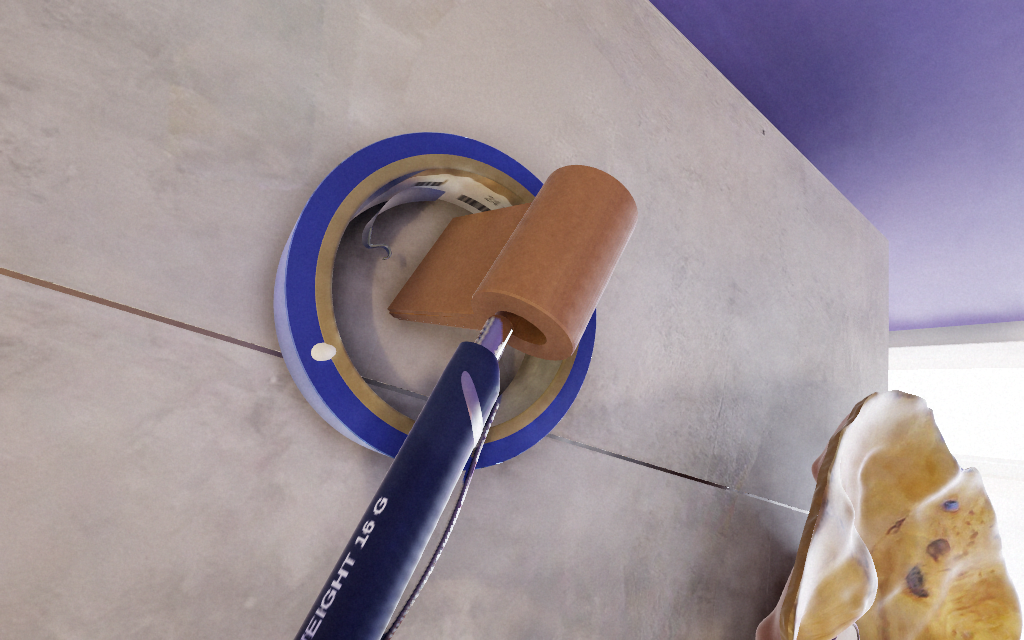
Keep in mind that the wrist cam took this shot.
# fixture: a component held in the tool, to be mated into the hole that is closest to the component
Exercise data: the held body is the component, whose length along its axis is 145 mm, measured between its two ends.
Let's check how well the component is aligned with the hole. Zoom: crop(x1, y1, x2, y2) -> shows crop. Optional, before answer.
crop(380, 210, 610, 440)
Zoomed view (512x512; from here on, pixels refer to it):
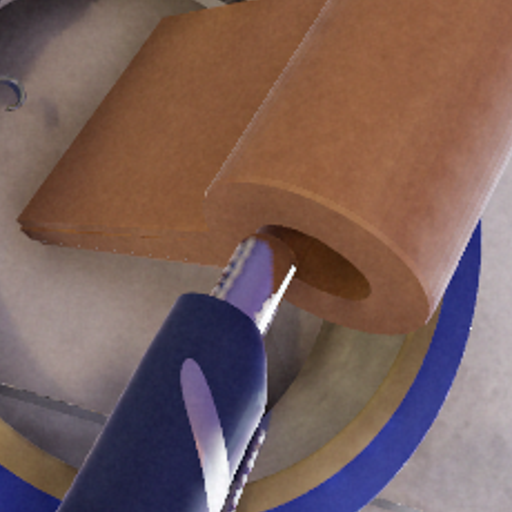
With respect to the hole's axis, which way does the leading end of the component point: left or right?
Left
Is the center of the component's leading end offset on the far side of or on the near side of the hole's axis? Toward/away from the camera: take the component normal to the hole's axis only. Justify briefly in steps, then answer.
Leading end at (273, 246), hole at (313, 263)
Gap along the axis ≈ 2.0 mm
Pushed straight in, it lands at (282, 231)
Its miss has a component of 12.9 px to the near side
Scale that way ≈ 4.04 px/mm
Offset = 12.9 / 4.04 = 3.2 mm
Answer: Near side
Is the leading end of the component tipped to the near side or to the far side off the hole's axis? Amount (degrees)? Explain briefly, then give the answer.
If it were straight, the component would be seen about 67° from end-on
It's seen about 59° from end-on
Its rear end leans 67 - 59 = 8° to the near side, so its leading end points to the far side
Answer: 8° to the far side
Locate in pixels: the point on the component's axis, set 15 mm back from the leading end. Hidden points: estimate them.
(207, 372)
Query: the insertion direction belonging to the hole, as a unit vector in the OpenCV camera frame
[0.46, -0.79, 0.41]
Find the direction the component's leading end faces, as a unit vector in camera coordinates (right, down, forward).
[0.39, -0.76, 0.52]
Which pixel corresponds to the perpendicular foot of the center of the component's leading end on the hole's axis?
(304, 279)
